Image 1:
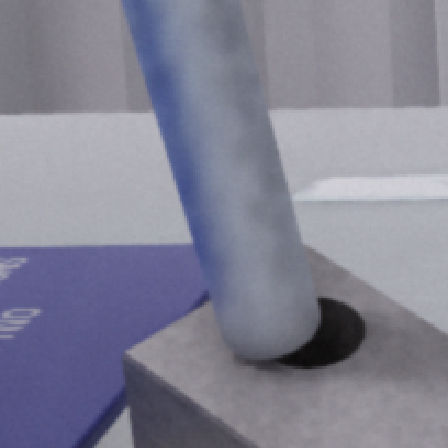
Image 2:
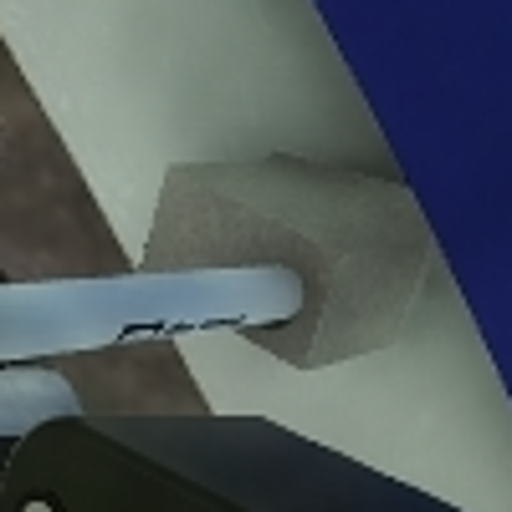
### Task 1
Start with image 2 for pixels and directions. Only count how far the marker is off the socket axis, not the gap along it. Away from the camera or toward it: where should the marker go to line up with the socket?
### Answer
Away from it
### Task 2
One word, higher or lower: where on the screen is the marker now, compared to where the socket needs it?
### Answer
higher
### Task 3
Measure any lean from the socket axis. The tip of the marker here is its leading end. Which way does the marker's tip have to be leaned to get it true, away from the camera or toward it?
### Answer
Toward
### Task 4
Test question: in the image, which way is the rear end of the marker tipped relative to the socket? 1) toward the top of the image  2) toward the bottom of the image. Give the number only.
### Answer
1
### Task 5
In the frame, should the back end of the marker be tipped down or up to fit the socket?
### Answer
down
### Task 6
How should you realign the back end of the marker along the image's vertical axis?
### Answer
Tilt it down
